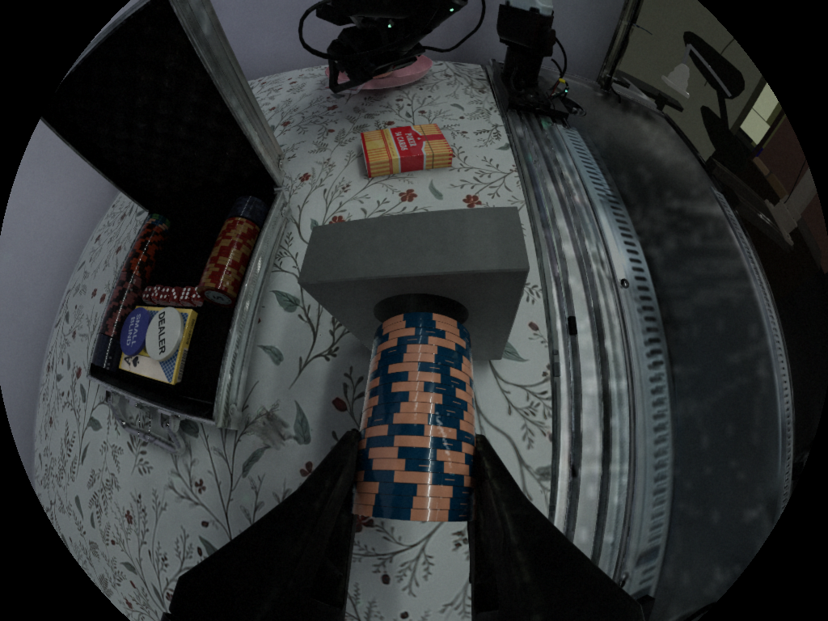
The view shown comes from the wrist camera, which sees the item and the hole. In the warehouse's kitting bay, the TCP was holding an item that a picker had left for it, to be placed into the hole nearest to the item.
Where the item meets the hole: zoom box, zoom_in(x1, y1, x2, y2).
zoom_in(210, 190, 580, 560)
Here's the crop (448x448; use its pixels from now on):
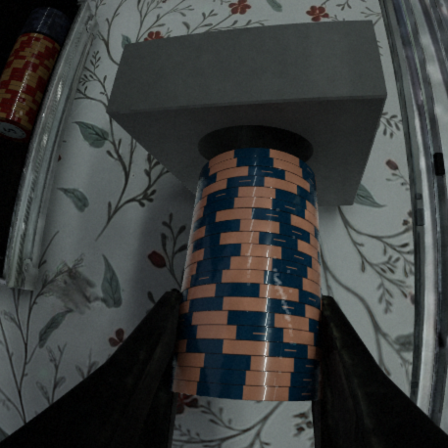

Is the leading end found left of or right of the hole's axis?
right

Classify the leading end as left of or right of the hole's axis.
right

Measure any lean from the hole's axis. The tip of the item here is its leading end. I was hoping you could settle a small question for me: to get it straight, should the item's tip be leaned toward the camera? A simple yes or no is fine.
Yes
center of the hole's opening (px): (255, 152)
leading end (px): (257, 184)
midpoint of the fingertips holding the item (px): (250, 313)
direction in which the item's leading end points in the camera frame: [0.06, -0.76, 0.65]
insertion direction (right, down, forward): [0.05, -0.91, 0.41]
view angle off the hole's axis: 67°
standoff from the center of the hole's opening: 12.5 mm
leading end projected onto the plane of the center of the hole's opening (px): (258, 151)
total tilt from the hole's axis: 16°
